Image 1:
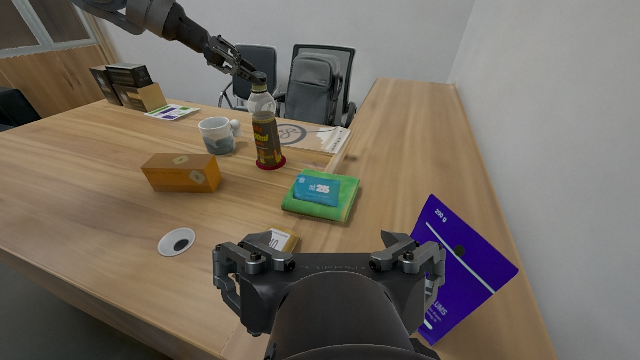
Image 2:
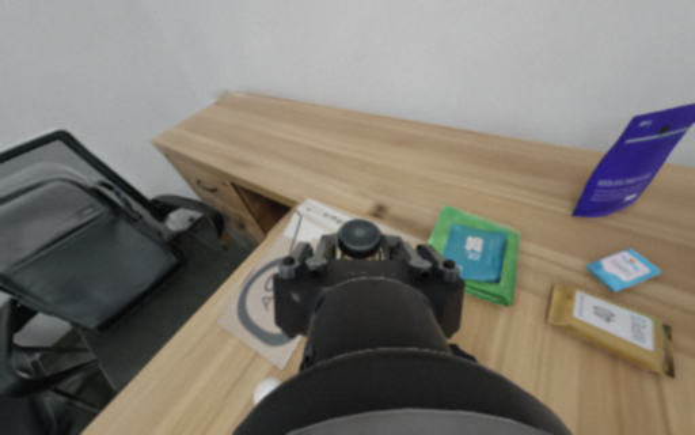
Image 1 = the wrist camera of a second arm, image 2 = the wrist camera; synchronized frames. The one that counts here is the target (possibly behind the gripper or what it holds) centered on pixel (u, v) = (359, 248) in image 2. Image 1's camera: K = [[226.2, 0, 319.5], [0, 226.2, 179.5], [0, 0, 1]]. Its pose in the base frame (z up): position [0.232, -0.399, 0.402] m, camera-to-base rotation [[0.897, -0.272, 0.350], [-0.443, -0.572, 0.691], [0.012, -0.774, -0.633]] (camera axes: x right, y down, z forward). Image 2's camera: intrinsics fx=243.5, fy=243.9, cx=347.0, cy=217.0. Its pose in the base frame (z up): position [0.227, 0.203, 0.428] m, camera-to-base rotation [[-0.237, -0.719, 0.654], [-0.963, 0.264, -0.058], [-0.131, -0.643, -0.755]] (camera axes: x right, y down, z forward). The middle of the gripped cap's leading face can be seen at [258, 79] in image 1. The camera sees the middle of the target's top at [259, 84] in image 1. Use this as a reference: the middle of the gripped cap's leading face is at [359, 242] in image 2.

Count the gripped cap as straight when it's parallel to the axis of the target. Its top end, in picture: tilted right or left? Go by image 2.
right
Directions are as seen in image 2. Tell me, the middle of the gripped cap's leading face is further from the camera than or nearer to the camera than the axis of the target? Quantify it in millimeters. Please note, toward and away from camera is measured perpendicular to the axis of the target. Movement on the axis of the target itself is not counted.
0 mm
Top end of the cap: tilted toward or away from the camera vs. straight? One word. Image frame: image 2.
away
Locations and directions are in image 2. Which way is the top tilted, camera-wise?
Away from the camera.
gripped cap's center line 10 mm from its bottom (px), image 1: [258, 75]
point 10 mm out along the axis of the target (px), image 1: [258, 79]
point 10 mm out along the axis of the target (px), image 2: [358, 242]
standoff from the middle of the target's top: 10 mm
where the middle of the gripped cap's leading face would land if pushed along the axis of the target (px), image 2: [360, 248]
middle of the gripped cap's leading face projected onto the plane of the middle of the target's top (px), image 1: [259, 84]
